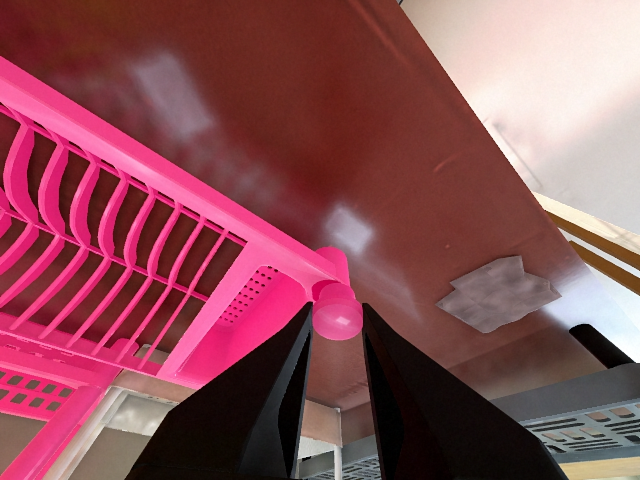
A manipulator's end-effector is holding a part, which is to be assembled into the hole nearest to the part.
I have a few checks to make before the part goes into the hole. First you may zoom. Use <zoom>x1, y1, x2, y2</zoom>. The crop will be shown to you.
<zoom>280, 260, 380, 360</zoom>
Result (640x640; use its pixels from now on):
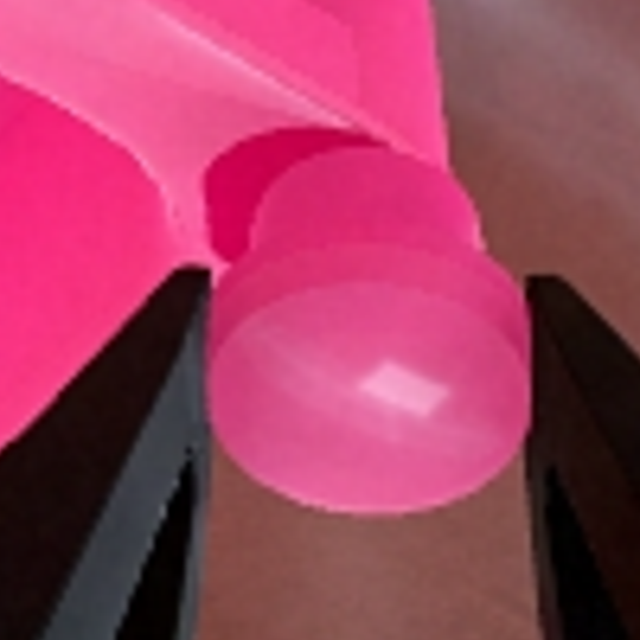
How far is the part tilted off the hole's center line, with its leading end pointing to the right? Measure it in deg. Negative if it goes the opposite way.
1
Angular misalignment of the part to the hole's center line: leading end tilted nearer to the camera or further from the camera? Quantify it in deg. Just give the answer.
Further, 7°
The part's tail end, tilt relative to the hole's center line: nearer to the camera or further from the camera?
Nearer
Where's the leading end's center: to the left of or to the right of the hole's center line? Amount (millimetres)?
Right, 5 mm
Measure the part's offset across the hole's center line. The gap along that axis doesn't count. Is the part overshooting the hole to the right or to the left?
right
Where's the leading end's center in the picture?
(365, 237)
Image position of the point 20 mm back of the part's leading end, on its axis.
(367, 404)
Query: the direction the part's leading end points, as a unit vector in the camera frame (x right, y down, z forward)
[0.07, -0.44, 0.89]
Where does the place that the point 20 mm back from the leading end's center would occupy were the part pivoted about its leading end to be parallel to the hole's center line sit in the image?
(373, 424)
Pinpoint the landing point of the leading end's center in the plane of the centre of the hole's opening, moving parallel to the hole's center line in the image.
(364, 214)
